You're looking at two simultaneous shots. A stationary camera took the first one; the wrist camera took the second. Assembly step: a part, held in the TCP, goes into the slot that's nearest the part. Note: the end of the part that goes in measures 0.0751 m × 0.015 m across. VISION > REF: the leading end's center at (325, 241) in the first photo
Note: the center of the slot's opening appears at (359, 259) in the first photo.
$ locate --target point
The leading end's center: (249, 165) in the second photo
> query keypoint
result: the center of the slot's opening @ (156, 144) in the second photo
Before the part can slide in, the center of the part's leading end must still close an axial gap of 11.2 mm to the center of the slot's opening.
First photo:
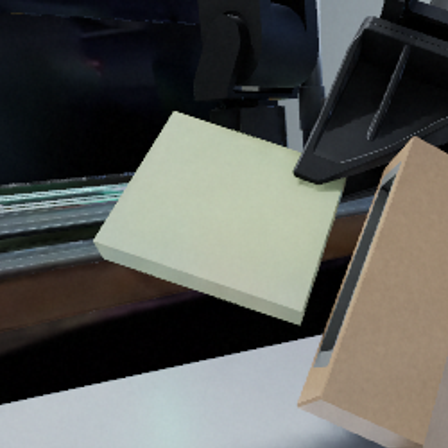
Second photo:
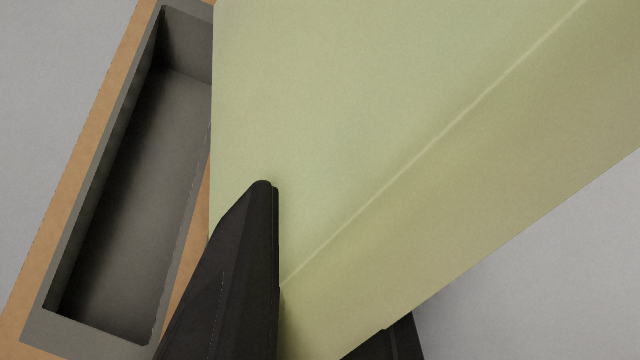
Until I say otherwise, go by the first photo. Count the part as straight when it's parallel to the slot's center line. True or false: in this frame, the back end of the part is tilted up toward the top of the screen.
False
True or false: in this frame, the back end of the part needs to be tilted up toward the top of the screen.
True
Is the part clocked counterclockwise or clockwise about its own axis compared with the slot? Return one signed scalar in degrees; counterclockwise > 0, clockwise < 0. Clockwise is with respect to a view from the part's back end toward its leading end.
10
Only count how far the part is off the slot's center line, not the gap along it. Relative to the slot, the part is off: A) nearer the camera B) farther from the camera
B
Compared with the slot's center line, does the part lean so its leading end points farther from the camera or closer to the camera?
closer
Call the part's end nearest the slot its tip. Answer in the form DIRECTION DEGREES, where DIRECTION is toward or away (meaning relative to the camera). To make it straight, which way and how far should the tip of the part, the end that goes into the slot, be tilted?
away 12
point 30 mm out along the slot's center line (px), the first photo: (285, 223)
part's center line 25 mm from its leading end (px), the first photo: (265, 224)
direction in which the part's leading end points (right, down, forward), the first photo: [0.96, 0.27, -0.06]
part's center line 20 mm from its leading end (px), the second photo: (316, 87)
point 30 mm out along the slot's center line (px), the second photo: (184, 15)
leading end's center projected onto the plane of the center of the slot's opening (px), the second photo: (234, 204)
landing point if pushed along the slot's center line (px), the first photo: (350, 254)
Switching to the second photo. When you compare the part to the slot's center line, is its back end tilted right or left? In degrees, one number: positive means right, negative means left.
15
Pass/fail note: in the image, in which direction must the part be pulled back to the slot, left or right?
Left
